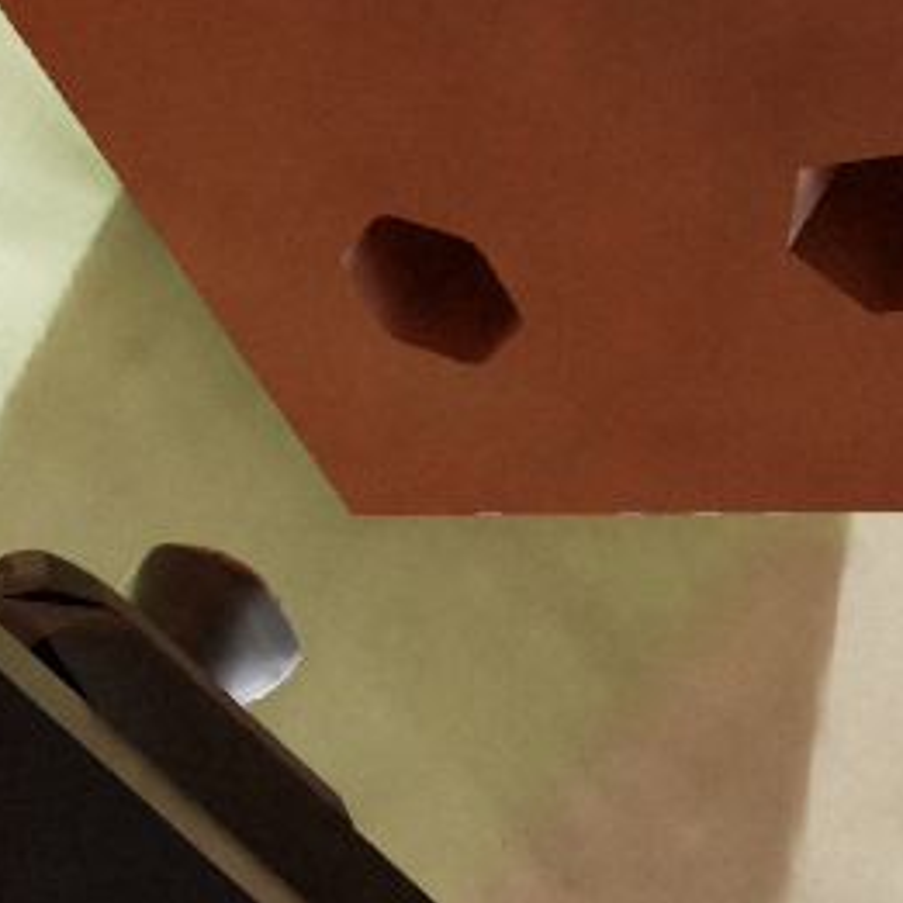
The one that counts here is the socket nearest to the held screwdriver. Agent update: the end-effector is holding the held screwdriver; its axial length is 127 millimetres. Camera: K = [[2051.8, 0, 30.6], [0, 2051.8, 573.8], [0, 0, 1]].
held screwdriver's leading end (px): [230, 590]
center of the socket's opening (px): [430, 291]
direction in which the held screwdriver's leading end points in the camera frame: [0.55, -0.72, 0.42]
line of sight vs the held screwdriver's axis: 62°
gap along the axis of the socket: 39.4 mm
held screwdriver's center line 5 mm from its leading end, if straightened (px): [200, 632]
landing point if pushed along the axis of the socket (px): [445, 292]
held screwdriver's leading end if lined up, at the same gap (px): [215, 588]
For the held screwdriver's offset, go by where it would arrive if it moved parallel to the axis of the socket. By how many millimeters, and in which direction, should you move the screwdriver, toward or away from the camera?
1.3 mm away from the camera
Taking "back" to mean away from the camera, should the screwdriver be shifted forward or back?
back
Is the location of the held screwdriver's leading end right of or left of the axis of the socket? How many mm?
right, 1.2 mm
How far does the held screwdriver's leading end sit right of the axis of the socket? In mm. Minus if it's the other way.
1.2
